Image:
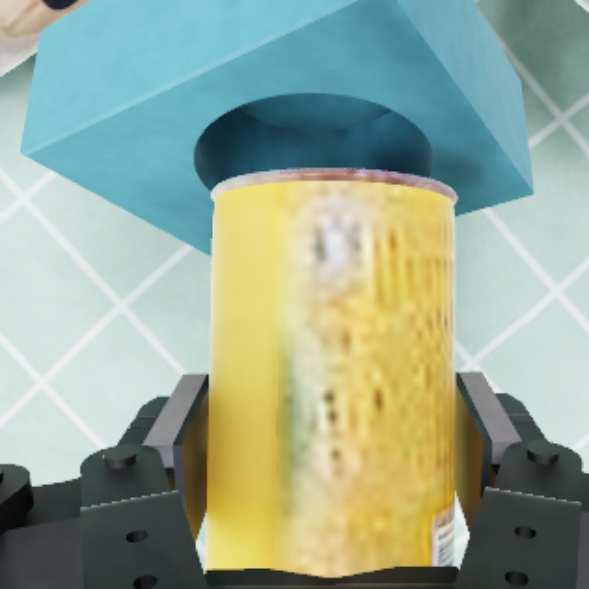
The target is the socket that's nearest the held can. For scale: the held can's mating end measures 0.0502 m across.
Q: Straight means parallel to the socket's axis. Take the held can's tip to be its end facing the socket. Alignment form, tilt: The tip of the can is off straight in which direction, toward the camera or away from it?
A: The tip is off straight by 19° toward the camera.
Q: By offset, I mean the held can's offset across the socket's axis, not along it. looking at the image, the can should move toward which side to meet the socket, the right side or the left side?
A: the left side
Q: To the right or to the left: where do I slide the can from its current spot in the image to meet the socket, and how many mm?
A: To the left, 4.3 mm
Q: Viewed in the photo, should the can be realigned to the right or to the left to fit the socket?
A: Left
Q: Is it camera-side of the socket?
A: Yes.
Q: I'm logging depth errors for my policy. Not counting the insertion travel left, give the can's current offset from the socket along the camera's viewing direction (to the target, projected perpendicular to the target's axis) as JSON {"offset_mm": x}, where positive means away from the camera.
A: {"offset_mm": -6.2}
